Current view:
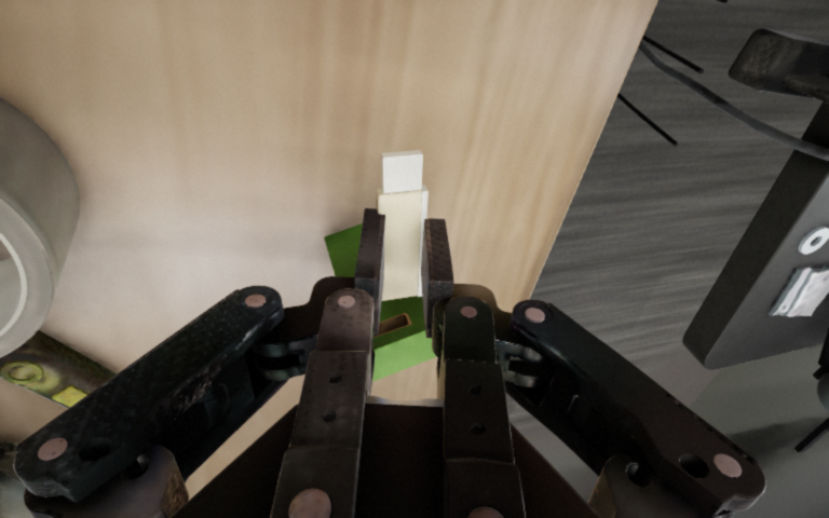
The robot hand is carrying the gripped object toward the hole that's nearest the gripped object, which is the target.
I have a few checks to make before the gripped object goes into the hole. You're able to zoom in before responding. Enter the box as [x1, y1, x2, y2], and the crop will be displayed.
[270, 120, 540, 390]
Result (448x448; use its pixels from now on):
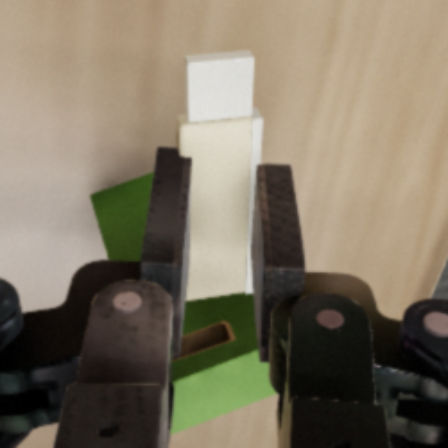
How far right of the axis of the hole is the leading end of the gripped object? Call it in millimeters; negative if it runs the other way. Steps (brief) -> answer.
Leading end at x=216, y=291, hole at x=194, y=343
Gap along the axis ≈ 18.4 mm
Pushed straight in, it lands at x=233, y=343
Its miss has a component of 36.5 px right
Scale that way ≈ 4.32 px/mm
Offset = 36.5 / 4.32 = 8.4 mm
Answer: +8.4
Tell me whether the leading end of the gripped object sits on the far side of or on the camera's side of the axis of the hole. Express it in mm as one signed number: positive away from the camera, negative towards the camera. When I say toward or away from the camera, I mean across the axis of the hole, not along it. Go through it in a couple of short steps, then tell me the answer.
Leading end at x=216, y=291, hole at x=194, y=343
Gap along the axis ≈ 18.4 mm
Pushed straight in, it lands at x=233, y=343
Its miss has a component of 13.4 px towards the camera
Scale that way ≈ 3.31 px/mm
Offset = 13.4 / 3.31 = 4.0 mm
Answer: -4.0
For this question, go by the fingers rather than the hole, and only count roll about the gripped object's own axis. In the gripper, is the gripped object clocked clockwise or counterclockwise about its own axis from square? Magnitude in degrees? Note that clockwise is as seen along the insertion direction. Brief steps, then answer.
Across its leading end, its midline runs from x=181, y=296 to x=251, y=286
Square in the fingers, that would run from x=180, y=290 to x=252, y=292
So it's rolled about 14° counterclockwise
Answer: 14° counterclockwise
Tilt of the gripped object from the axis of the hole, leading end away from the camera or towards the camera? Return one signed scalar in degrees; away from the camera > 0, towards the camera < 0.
-2
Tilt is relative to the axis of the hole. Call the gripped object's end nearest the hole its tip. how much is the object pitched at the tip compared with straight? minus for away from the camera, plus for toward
+2°
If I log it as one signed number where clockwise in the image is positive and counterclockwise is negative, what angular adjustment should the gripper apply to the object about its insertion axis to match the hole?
-3°
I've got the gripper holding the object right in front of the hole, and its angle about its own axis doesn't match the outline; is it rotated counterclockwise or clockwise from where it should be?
It's rotated 3° clockwise from where it should be.
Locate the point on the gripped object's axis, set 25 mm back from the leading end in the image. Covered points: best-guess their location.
x=217, y=197
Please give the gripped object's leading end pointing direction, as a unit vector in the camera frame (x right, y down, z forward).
[-0.02, 0.78, 0.62]
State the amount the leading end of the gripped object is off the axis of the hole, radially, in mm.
9.4
